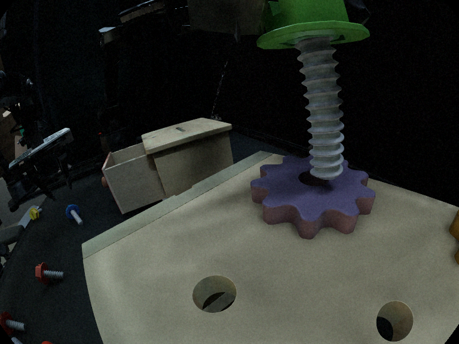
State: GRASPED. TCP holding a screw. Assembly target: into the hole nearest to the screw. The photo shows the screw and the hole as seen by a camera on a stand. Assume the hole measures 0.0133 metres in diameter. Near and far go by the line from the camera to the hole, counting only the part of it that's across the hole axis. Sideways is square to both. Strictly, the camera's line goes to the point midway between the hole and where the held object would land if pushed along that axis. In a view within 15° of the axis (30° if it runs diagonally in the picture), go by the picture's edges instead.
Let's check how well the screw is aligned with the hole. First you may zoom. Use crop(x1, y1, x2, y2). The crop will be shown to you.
crop(190, 30, 400, 240)
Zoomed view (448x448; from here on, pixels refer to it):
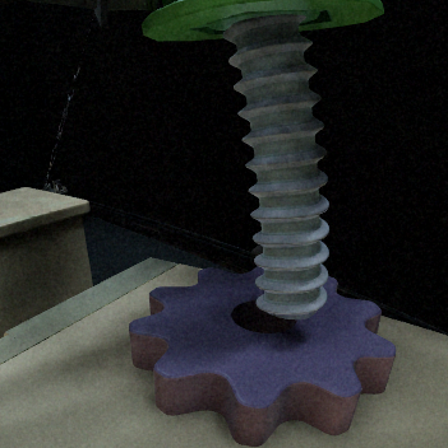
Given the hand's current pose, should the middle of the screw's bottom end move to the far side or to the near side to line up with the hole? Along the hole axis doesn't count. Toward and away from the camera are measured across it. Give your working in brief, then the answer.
Lower end at [287, 308], hole at [264, 315]
Gap along the axis ≈ 5.7 mm
Pushed straight in, it lands at [283, 336]
Its miss has a component of 19.3 px to the near side
Scale that way ≈ 2.67 px/mm
Offset = 19.3 / 2.67 = 7.2 mm
Answer: far side
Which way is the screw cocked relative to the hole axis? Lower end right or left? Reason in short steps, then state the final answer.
Lower end at [287, 308]
30 mm back along its center line: [277, 131]
If it were straight, that would be at [291, 130]
The difference has a component of 14.2 px left
At about 6.52 px/mm, that's 14.2 / 6.52 = 2.2 mm
Its upper end leans asin(2.2 / 30) = 4° that way, so its lower end points right
Answer: right
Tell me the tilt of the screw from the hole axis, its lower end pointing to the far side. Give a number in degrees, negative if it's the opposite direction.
3
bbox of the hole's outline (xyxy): [231, 299, 296, 332]
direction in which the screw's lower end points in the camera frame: [0.23, 0.86, 0.45]
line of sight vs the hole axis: 61°
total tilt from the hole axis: 5°
